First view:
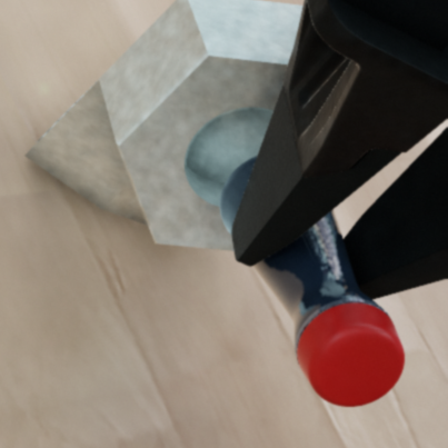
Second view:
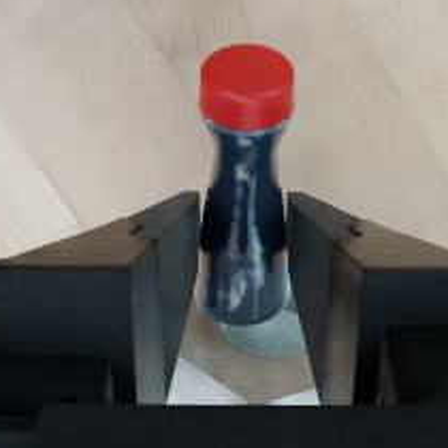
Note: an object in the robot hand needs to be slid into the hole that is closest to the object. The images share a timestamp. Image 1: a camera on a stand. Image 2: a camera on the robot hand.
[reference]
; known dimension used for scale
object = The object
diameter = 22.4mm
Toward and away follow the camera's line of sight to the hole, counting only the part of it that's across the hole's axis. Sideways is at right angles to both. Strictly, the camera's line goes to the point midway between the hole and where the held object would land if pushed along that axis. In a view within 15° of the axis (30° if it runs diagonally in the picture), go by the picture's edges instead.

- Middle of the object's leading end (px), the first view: (271, 197)
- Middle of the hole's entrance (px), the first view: (244, 158)
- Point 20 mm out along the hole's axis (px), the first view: (264, 213)
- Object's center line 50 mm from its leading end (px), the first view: (338, 329)
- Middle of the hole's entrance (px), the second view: (272, 316)
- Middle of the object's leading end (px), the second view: (241, 290)
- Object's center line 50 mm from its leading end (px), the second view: (246, 121)
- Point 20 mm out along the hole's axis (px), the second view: (275, 252)
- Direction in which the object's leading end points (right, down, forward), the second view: [-0.02, 0.72, 0.69]
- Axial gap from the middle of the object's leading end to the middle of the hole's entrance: 6 mm
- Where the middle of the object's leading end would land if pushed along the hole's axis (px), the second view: (241, 308)
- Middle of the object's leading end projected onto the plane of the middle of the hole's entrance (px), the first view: (265, 181)
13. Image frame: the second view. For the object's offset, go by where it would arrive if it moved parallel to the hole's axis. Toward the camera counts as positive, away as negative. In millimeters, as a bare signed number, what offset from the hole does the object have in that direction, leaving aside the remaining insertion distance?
-3
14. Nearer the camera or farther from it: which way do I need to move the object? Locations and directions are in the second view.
Nearer the camera.
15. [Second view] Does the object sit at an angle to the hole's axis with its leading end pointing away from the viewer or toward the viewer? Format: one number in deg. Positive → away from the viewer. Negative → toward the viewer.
4.9
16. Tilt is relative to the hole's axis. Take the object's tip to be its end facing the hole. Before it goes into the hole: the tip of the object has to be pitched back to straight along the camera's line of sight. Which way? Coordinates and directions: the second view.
Toward the lens
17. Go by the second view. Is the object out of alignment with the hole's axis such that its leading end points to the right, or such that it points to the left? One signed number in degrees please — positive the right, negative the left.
-0.8
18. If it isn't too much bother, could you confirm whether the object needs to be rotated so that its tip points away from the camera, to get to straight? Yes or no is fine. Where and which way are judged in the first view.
No
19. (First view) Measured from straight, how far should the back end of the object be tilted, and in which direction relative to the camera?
3.6°, away from the camera
